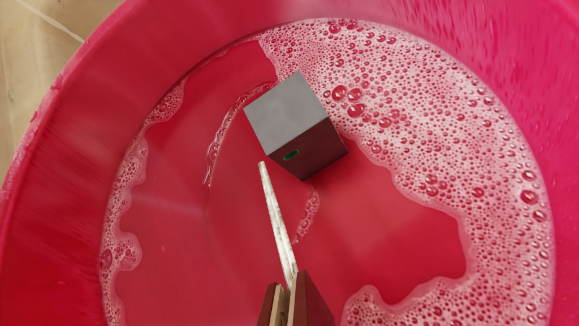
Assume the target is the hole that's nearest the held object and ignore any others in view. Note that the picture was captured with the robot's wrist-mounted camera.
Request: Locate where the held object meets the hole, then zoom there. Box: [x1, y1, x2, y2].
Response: [180, 110, 300, 230]
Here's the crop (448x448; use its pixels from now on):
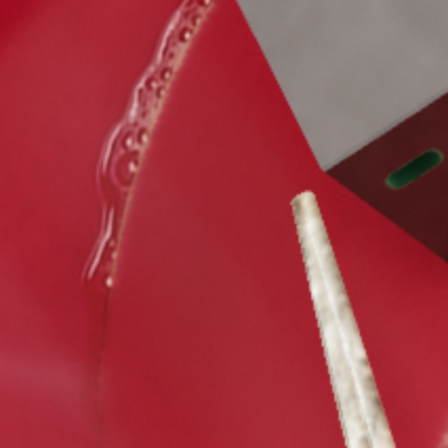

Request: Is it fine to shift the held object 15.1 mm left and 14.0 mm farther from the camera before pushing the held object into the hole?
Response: No. That move goes the wrong way. Tilt the held object's back end 8° right and 9° farther from the camera, pivoting on its leading end. Shift the held object 15.1 mm right and 14.0 mm farther from the camera. Then guide it straight in.

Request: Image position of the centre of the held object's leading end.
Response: [302, 196]

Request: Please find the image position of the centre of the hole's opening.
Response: [414, 169]

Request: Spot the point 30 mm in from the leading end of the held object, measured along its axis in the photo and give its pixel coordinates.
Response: [358, 402]

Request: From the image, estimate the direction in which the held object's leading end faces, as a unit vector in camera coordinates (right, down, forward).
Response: [-0.27, -0.78, 0.56]

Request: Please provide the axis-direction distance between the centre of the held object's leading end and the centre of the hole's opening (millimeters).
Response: 2.8 mm

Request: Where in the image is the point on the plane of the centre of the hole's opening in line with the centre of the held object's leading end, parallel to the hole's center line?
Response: [293, 178]

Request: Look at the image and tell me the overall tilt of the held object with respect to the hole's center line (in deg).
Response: 12°
